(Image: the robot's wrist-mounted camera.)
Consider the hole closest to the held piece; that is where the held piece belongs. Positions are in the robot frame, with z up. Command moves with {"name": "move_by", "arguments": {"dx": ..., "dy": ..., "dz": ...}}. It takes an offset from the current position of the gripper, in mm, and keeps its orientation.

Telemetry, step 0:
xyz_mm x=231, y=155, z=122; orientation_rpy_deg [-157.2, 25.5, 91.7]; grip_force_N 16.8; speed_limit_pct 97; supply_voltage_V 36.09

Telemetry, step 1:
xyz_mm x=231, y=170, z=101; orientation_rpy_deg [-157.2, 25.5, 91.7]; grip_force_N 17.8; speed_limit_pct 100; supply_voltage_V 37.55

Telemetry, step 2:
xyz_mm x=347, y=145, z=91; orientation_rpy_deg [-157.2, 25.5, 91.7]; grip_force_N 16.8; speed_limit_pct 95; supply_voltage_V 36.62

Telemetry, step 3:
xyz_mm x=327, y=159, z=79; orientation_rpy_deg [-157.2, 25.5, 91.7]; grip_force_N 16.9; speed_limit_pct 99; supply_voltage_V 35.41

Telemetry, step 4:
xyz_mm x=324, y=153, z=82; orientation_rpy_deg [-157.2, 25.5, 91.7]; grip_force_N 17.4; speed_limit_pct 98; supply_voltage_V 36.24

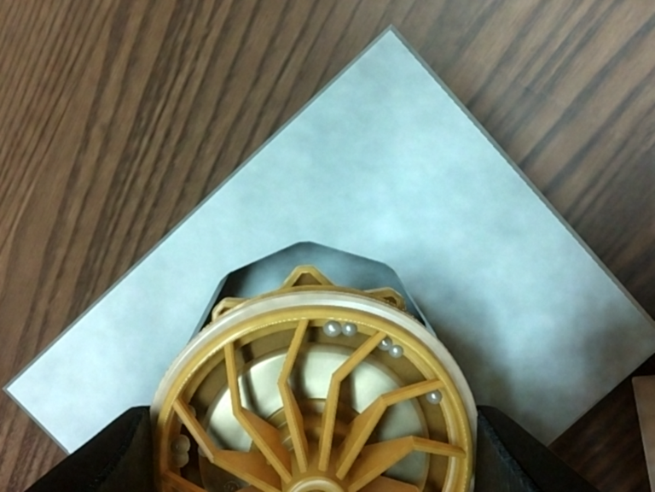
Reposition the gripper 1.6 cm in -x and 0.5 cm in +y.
{"name": "move_by", "arguments": {"dx": -16, "dy": 5, "dz": 0}}
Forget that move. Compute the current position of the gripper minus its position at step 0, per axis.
x=93, y=-2, z=-40
